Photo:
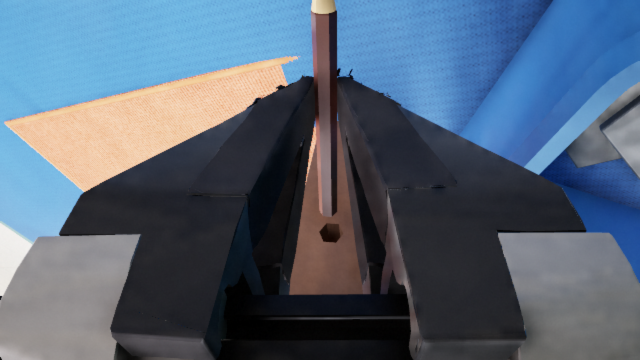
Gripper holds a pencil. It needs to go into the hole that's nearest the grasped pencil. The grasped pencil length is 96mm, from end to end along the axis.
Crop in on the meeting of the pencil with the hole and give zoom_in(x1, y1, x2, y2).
zoom_in(280, 160, 400, 280)
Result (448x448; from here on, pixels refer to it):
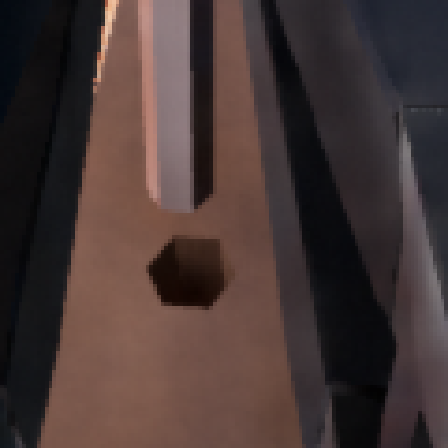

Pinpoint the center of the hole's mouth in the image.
(191, 271)

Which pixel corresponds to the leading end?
(180, 192)

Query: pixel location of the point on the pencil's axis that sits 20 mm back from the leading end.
(178, 47)

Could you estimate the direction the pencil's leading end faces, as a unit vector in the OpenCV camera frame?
[0.02, 0.74, 0.67]

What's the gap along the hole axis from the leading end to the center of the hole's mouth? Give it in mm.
14.6 mm

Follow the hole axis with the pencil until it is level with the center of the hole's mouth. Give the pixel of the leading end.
(192, 270)

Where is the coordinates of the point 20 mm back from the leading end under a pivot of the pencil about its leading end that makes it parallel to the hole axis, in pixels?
(160, 64)

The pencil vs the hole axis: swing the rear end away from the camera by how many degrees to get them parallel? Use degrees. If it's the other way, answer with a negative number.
-5.9

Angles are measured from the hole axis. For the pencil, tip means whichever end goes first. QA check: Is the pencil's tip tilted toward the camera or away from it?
The tip is tilted 5.9° toward the camera.

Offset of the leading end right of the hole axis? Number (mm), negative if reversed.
0.1

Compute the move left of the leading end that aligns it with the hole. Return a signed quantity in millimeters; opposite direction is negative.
0.1
